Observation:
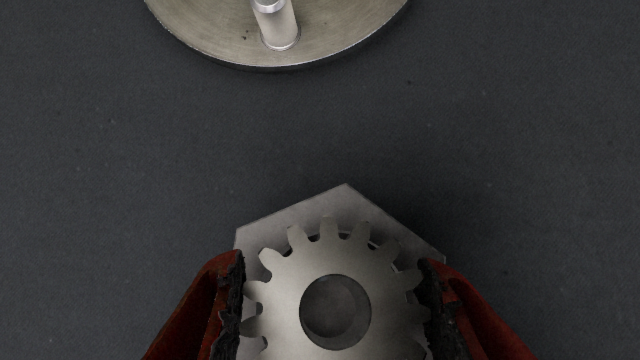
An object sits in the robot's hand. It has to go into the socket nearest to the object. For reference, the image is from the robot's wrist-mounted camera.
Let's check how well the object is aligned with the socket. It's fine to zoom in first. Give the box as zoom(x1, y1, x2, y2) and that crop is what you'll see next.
zoom(190, 70, 480, 360)
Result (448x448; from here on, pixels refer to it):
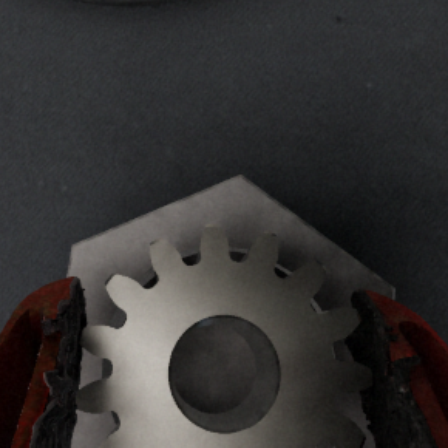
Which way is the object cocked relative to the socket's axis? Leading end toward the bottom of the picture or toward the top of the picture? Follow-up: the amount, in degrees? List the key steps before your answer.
Leading end at (213,368)
20 mm back along its center line: (221,371)
If it were straight, that would be at (205,386)
The difference has a component of 14.6 px toward the top of the picture
At about 7.07 px/mm, that's 14.6 / 7.07 = 2.1 mm
Its rear end leans asin(2.1 / 20) = 6° that way, so its leading end points toward the bottom of the picture
Answer: 6° down
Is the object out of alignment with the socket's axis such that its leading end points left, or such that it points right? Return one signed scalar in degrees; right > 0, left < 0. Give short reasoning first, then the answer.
Leading end at (213,368)
20 mm back along its center line: (221,371)
If it were straight, that would be at (205,386)
The difference has a component of 16.4 px right
At about 6.76 px/mm, that's 16.4 / 6.76 = 2.4 mm
Its rear end leans asin(2.4 / 20) = 7° that way, so its leading end points left
Answer: -7
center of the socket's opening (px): (217,363)
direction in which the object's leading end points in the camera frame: [-0.04, 0.29, 0.96]
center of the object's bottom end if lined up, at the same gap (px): (215,365)
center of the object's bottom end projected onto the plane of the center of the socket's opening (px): (214,365)
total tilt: 9°
